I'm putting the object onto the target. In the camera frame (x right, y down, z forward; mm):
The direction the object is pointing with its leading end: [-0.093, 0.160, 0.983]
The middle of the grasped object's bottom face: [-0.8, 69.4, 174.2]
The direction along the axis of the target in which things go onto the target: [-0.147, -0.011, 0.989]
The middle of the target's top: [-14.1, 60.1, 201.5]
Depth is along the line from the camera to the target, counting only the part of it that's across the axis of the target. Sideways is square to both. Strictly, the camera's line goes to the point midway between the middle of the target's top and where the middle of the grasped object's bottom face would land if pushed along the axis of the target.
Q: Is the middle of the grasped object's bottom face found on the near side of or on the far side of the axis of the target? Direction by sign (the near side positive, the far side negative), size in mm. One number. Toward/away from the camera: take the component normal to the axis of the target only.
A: -11.3
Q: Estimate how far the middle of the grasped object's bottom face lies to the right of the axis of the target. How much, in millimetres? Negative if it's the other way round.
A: +6.1
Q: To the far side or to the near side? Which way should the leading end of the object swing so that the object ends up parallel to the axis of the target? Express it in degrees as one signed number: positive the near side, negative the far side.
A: +10
